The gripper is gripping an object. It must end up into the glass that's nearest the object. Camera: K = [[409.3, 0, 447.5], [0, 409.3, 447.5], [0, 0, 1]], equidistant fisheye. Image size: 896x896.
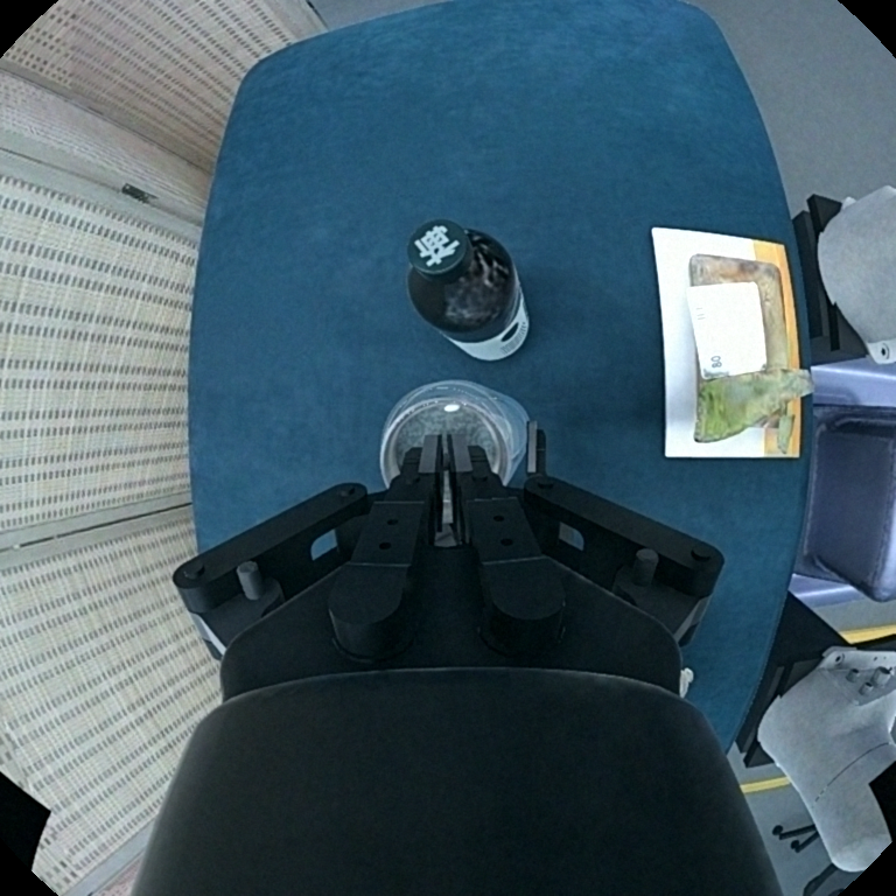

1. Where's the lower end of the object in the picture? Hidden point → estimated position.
(445, 449)
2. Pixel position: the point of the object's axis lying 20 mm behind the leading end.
(445, 461)
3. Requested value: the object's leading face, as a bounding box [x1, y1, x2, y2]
[391, 395, 499, 499]
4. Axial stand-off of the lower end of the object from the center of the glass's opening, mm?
8.4 mm
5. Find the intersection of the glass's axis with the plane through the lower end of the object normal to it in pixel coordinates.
(437, 451)
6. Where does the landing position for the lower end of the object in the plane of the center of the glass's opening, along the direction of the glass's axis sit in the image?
(450, 447)
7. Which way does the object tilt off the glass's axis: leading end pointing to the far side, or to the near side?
far side
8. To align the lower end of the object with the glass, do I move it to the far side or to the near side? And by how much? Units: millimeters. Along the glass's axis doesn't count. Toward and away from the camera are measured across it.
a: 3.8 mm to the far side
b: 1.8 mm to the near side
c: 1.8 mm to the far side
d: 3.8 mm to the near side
a
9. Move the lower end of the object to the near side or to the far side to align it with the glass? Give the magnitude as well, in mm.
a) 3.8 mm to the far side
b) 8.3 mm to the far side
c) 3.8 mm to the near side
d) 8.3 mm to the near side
a
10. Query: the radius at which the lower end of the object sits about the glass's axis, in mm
3.9 mm
